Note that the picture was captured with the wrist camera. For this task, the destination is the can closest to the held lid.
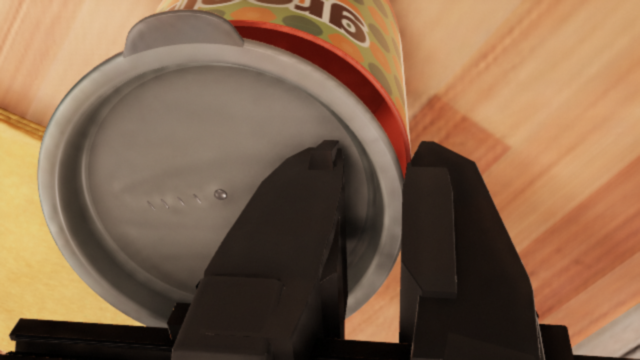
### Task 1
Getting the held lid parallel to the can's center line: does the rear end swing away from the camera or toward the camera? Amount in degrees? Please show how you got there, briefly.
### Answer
Leading end at (227, 195)
10 mm back along its center line: (217, 226)
If it were straight, that would be at (218, 230)
The difference has a component of 3.5 px toward the camera
At about 4.24 px/mm, that's 3.5 / 4.24 = 0.8 mm
Its rear end leans asin(0.8 / 10) = 5° that way, so its leading end points away from the camera
Final answer: away, 5 deg

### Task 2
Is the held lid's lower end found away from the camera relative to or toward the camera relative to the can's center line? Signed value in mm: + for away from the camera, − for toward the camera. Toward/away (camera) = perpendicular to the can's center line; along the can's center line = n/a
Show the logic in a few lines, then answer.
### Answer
Leading end at (227, 195), can at (252, 169)
Gap along the axis ≈ 10.5 mm
Pushed straight in, it lands at (236, 163)
Its miss has a component of 2.0 px toward the camera
Scale that way ≈ 4.0 px/mm
Offset = 2.0 / 4.0 = 0.5 mm
Final answer: -0.5

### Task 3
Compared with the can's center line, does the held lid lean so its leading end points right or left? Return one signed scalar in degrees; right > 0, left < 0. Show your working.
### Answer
Leading end at (227, 195)
10 mm back along its center line: (217, 226)
If it were straight, that would be at (218, 230)
The difference has a component of 1.4 px left
At about 5.75 px/mm, that's 1.4 / 5.75 = 0.2 mm
Its rear end leans asin(0.2 / 10) = 1° that way, so its leading end points right
Final answer: 1
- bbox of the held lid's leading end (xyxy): [79, 54, 376, 307]
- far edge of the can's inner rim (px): (224, 274)
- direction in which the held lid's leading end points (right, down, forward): [0.06, -0.52, 0.85]
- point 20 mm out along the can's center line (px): (236, 235)
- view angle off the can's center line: 37 deg
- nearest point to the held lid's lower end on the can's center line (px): (244, 201)
